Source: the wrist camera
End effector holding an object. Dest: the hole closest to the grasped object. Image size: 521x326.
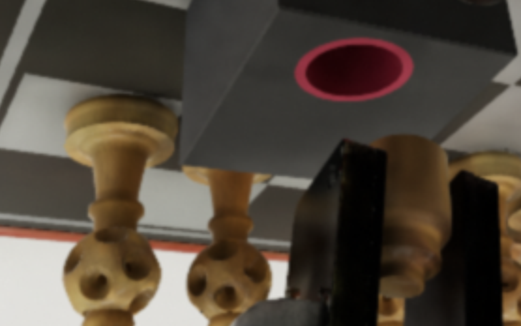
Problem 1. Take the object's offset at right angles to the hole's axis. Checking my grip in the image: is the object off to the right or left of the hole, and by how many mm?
Right, 7.1 mm
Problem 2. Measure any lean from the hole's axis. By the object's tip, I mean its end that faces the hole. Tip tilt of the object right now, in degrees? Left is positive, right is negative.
-7.5°
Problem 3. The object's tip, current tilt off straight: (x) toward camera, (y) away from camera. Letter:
y
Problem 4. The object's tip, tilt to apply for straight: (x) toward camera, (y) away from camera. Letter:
x
